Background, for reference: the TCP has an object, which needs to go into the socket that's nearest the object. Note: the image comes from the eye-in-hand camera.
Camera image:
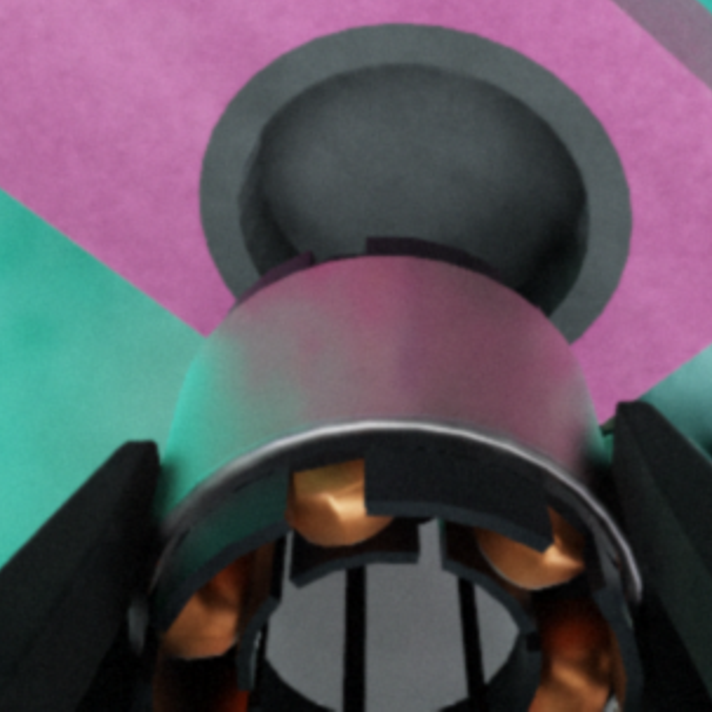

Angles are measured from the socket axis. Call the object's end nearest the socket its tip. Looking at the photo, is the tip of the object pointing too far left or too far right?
It's pointing too far left.
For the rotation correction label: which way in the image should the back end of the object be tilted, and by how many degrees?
Left, 7.0°
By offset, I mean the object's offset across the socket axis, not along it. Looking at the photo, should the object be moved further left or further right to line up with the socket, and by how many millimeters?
Further left, 0.8 mm
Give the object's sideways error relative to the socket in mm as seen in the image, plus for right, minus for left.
+0.8 mm
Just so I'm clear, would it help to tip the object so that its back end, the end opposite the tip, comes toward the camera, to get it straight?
No
